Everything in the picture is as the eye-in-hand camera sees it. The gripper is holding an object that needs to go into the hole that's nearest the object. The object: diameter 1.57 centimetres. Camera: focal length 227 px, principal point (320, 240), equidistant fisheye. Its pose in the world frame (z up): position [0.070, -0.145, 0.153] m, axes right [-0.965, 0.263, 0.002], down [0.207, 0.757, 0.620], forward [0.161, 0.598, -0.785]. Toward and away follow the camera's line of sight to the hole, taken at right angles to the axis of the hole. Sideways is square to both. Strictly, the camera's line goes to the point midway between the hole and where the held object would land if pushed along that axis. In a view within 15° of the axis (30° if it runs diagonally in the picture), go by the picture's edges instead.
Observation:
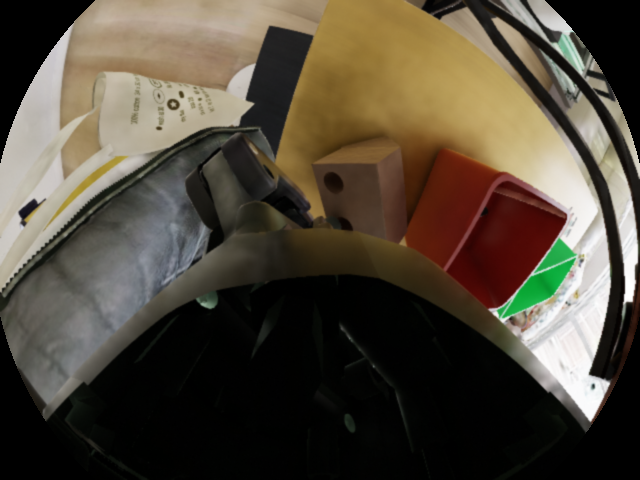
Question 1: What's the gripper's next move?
Tilt the object's back end 5 deg farther from the camera, pivoting on its leading end. Move the object 7 mm down in the image and 5 mm closer to the camera. Then slide it straight in.
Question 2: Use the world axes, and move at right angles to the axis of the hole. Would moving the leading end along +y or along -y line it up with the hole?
+y
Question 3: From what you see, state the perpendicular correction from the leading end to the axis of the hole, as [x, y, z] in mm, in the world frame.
[-6.3, 1.8, 5.2]
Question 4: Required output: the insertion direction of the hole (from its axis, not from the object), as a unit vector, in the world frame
[-0.62, 0.07, -0.78]
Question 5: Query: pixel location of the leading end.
(333, 223)
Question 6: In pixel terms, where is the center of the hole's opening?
(343, 226)
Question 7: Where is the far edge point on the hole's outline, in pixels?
(338, 231)
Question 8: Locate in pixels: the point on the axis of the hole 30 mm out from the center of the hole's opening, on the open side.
(320, 248)
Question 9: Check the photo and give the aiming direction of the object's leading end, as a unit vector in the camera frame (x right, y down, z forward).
[0.56, -0.54, 0.63]
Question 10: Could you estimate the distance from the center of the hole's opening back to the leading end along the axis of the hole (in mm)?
2
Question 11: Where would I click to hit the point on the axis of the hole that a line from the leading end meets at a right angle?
(342, 227)
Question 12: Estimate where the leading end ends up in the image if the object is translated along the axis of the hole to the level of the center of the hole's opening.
(335, 222)
